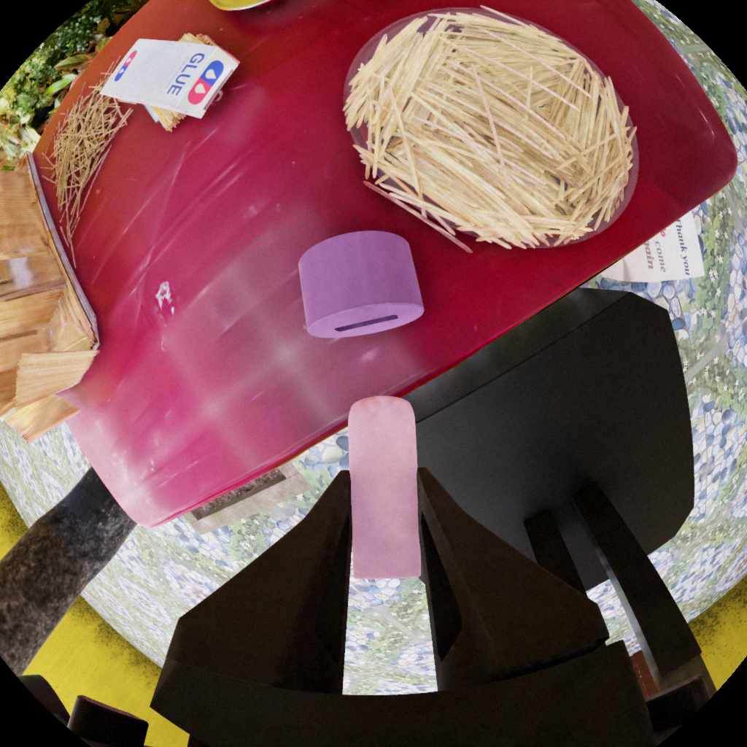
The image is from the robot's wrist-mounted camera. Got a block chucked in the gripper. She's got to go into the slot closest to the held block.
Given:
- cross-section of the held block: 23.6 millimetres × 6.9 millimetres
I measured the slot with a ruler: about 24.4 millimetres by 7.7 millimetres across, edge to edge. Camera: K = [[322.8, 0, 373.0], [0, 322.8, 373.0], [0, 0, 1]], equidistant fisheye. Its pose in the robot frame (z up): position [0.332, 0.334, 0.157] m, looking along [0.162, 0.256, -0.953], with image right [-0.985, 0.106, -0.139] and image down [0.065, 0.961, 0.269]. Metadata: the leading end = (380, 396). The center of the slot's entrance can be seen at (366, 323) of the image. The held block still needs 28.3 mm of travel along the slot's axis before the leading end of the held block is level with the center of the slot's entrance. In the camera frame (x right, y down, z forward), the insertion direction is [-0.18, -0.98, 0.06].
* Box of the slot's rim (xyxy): [333, 314, 399, 331]
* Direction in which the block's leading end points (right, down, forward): [-0.04, -0.96, 0.27]
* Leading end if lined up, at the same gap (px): (379, 397)
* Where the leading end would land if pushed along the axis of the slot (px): (366, 321)
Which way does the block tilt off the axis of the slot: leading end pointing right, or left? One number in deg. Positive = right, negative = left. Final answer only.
8
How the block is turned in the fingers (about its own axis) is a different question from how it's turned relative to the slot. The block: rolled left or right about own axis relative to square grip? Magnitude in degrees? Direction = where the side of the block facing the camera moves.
1° left
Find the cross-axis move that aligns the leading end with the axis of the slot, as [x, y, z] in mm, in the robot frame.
[0.7, 0.9, -2.5]
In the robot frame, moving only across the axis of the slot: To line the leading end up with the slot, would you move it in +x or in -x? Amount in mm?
1 mm +x
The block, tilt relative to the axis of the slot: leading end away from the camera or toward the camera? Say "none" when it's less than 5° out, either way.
Away
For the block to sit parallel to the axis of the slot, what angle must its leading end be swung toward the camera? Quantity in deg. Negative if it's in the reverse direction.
12
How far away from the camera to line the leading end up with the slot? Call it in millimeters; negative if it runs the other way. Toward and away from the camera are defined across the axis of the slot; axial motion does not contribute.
3
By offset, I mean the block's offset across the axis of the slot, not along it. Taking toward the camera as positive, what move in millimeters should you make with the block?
-3 mm
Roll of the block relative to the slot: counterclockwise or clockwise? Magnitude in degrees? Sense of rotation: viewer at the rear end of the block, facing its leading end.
11° clockwise
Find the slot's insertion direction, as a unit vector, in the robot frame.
[0.12, -0.95, -0.30]
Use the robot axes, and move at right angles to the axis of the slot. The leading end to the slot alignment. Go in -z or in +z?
-z
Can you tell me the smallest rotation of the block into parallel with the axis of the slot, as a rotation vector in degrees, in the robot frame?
[-13, -3, 5]
